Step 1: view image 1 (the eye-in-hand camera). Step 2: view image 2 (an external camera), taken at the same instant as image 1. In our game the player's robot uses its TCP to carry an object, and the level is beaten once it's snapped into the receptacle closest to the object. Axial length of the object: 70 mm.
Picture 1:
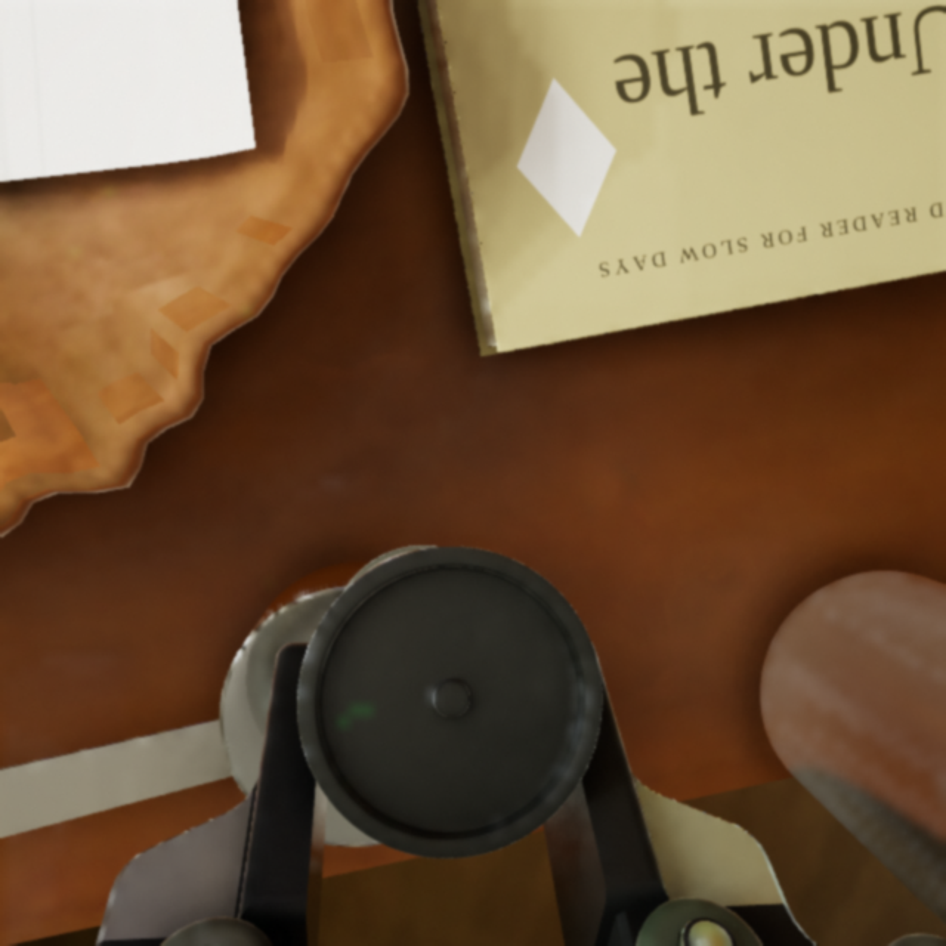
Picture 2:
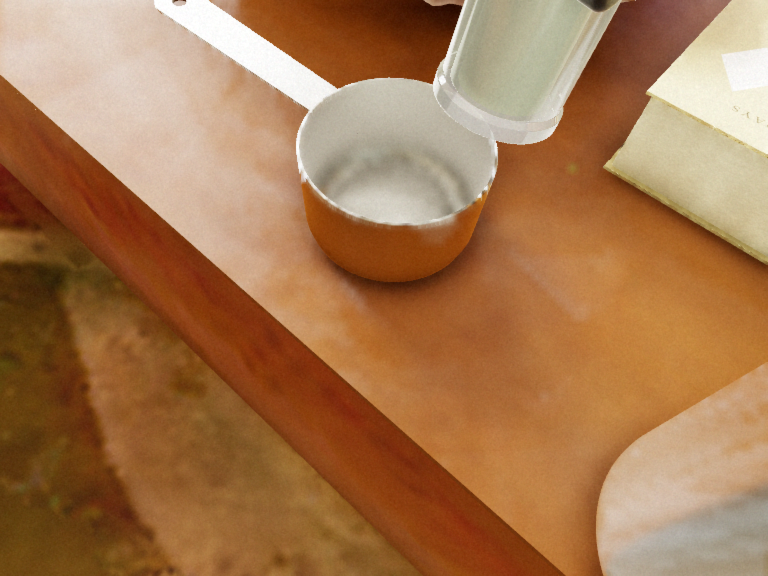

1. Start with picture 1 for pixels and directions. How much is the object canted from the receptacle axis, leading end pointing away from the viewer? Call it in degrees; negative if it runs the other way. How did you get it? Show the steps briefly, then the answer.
Leading end at [422, 635]
50 mm back along its center line: [439, 673]
If it were straight, that would be at [437, 753]
The difference has a component of 76.9 px toward the viewer
At about 7.64 px/mm, that's 76.9 / 7.64 = 10.1 mm
Its rear end leans asin(10.1 / 50) = 12° that way, so its leading end points away from the viewer
Answer: 12
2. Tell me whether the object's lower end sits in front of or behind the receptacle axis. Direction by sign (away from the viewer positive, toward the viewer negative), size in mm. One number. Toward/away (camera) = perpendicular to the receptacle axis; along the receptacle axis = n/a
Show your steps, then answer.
Picture 1: leading end at [422, 635], receptacle at [357, 718]
Picture 2: leading end at [494, 102], receptacle at [398, 144]
Let g be the gap along the axis, d the offset away from picture 1's camera, and s the offset to the right in picture 1
s ≈ 12.2 mm
In picture 1 it looks -15.2 mm out along the axis: 0.38 g + 0.92 d - 0.08 s = -15.2
In picture 2 it looks 12.8 mm out along the axis: 0.72 g - 0.48 d - 0.51 s = 12.8
Solving: g = 12.6 mm, d = -20.7 mm
Answer: -20.7
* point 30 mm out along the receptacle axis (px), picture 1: [351, 790]
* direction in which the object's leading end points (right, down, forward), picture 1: [-0.10, 0.09, 0.99]
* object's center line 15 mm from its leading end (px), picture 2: [519, 47]
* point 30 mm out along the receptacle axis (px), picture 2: [408, 44]
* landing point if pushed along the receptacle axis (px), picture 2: [484, 139]
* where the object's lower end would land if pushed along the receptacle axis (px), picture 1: [419, 616]
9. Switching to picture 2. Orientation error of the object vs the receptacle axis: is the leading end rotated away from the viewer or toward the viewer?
toward
